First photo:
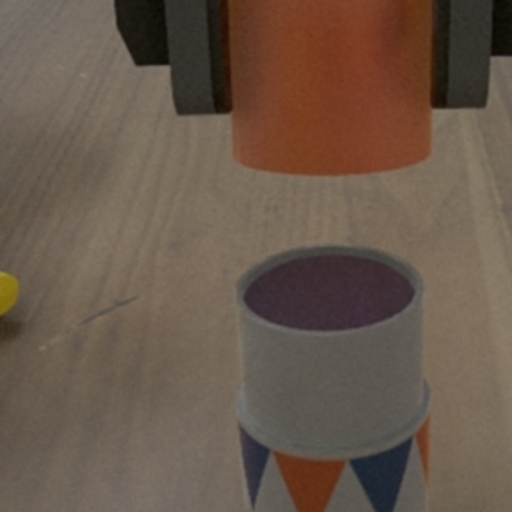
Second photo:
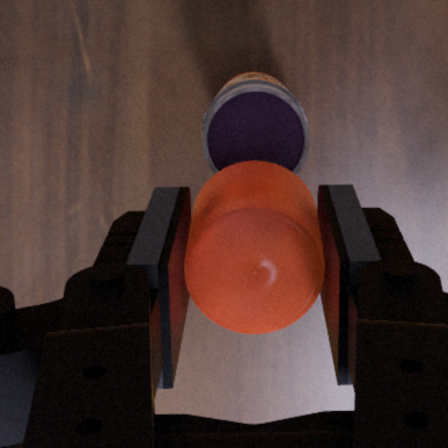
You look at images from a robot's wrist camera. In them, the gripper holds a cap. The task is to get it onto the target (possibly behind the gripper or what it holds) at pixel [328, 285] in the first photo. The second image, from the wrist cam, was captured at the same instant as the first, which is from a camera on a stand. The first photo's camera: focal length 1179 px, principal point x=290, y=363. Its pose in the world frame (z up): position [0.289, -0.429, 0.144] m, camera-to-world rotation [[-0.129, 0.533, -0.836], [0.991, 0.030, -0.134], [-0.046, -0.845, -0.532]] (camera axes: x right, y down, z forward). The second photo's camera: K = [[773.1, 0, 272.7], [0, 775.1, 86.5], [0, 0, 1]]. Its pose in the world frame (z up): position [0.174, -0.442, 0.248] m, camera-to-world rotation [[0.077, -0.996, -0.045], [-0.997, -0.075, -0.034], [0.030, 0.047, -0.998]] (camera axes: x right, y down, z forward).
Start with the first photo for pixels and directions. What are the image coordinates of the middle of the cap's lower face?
x=331, y=152
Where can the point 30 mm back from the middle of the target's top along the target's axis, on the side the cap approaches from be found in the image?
x=321, y=60
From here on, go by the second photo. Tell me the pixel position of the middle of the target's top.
x=256, y=140
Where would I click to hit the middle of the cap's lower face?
x=255, y=220
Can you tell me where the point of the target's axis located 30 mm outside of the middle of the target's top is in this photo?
x=257, y=159
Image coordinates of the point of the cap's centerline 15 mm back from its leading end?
x=254, y=250
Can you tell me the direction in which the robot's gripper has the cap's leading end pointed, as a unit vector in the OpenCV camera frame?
[-0.02, -0.22, 0.98]
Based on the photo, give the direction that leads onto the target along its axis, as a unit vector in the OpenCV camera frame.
[-0.03, -0.05, 1.00]
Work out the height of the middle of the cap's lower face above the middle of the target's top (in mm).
12.0
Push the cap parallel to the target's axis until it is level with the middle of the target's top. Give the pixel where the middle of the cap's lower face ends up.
x=254, y=209
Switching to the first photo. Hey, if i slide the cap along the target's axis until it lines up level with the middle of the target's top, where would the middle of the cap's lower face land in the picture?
x=334, y=232
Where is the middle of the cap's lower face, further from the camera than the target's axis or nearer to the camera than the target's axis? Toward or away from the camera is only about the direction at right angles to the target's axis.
Further
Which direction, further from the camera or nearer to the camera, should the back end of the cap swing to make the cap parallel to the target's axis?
Nearer
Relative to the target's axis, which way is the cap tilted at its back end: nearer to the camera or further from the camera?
Further
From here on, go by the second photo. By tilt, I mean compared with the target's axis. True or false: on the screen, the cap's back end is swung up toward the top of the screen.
False
